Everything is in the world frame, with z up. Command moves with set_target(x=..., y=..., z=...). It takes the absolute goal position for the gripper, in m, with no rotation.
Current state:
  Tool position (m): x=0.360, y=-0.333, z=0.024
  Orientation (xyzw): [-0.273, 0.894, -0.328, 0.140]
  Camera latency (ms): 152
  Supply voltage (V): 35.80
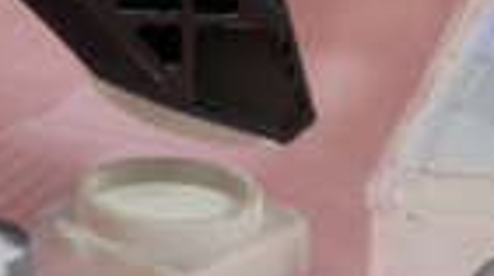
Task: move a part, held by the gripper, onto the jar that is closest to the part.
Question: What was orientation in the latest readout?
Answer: [-0.273, 0.894, -0.328, 0.140]
